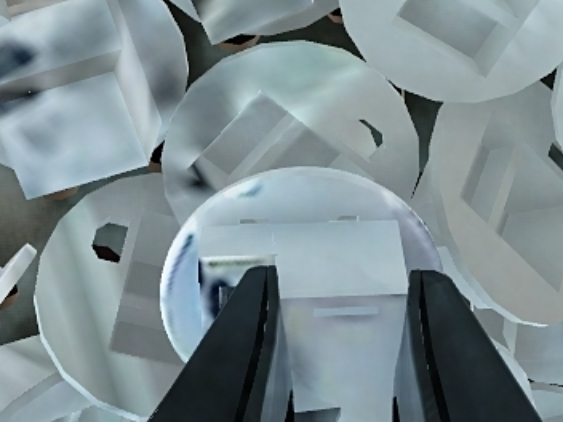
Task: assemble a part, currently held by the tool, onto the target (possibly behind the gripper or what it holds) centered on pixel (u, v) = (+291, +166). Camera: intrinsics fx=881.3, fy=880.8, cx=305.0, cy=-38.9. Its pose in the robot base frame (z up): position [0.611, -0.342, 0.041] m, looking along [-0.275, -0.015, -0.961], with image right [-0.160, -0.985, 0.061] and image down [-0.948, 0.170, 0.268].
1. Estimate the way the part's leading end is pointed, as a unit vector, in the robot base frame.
[0.00, -0.03, -1.00]

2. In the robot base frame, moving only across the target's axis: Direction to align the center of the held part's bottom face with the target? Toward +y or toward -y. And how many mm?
-y, 0.8 mm

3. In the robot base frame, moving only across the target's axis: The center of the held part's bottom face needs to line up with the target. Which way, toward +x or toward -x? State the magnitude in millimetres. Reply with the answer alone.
+x, 10.0 mm

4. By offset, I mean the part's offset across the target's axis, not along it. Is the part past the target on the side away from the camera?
Yes

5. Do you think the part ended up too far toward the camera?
No

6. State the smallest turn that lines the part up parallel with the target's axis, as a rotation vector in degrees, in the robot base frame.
[2, 0, 0]

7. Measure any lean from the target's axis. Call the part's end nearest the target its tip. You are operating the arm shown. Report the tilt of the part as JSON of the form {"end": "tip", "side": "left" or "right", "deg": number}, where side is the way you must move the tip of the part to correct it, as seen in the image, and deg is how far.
{"end": "tip", "side": "left", "deg": 2}

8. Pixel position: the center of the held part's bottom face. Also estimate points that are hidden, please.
(302, 284)

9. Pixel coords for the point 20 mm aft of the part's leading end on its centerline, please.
(309, 411)

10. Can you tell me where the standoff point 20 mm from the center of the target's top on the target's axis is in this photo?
(300, 257)

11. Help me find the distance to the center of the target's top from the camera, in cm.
11.7 cm

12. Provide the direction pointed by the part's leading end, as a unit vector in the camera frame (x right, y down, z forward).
[-0.03, -0.27, 0.96]

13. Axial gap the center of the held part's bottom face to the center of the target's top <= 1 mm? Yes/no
no

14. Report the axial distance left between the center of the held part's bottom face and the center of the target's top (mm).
10.8 mm

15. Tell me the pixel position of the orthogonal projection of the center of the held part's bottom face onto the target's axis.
(296, 211)

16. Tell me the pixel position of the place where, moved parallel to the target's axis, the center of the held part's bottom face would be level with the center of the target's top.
(297, 233)
